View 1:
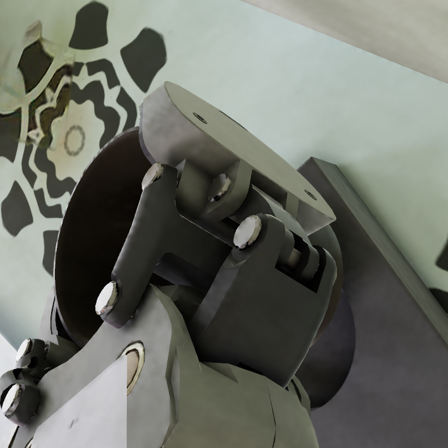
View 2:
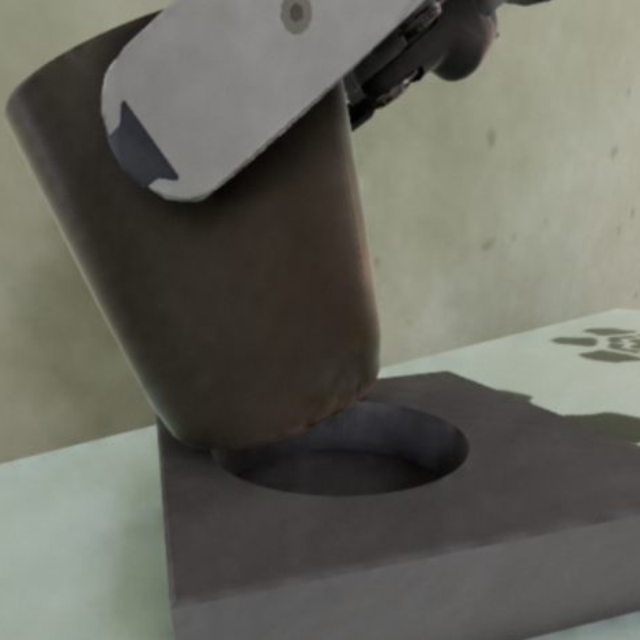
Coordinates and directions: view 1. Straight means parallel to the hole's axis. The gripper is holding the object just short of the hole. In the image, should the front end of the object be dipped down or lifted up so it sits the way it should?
up
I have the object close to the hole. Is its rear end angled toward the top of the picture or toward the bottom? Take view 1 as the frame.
Top
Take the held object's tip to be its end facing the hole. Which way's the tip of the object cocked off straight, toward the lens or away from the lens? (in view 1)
Toward
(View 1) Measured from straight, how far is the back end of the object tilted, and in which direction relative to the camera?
9°, away from the camera
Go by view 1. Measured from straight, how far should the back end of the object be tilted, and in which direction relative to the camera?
9°, toward the camera
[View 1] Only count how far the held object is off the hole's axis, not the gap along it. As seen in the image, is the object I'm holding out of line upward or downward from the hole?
upward
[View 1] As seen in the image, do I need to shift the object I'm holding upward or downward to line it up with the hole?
downward
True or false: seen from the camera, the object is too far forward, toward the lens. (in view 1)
True
